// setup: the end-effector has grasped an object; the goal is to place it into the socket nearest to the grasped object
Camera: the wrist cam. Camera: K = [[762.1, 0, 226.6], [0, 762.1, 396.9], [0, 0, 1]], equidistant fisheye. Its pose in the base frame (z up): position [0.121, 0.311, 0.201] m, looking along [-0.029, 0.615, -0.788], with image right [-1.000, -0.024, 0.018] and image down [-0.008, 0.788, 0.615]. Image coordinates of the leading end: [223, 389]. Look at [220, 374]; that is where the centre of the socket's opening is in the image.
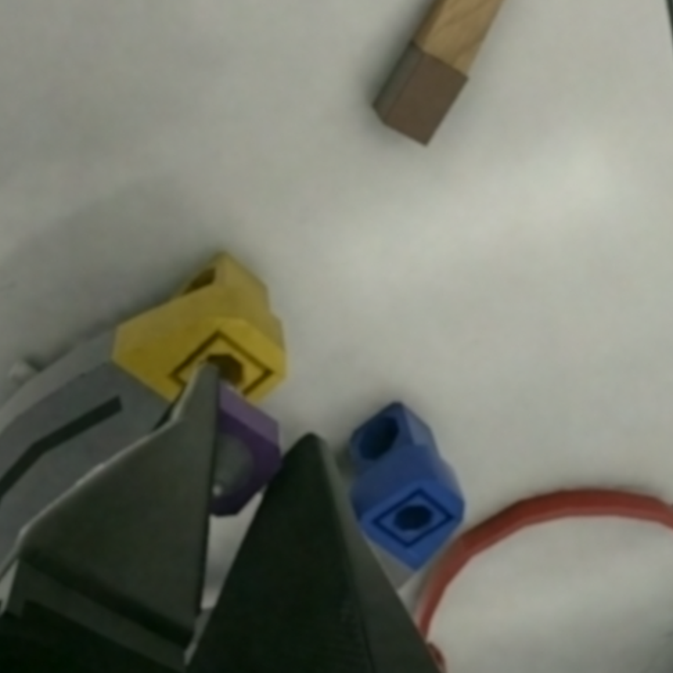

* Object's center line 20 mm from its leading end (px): [219, 430]
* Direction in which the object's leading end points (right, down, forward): [0.03, -0.44, 0.90]
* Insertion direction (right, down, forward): [-0.02, -0.62, 0.79]
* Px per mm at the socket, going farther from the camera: 3.2
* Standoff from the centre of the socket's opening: 15 mm
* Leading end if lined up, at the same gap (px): [220, 411]
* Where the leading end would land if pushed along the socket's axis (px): [222, 352]

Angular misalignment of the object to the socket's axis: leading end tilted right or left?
Right

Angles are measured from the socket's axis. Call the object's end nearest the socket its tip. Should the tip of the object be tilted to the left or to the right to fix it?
The tip should be tilted to the left.

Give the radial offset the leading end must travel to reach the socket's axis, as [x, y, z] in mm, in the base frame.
[0.4, 6.8, 0.0]

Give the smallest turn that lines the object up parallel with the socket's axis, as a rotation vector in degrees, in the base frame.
[-12, -3, 0]

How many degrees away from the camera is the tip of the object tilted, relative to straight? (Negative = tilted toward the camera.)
12°

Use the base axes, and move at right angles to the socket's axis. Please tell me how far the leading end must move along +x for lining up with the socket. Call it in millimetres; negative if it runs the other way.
0

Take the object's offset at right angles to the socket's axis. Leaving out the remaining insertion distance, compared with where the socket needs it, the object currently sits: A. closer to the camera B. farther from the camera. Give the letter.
A
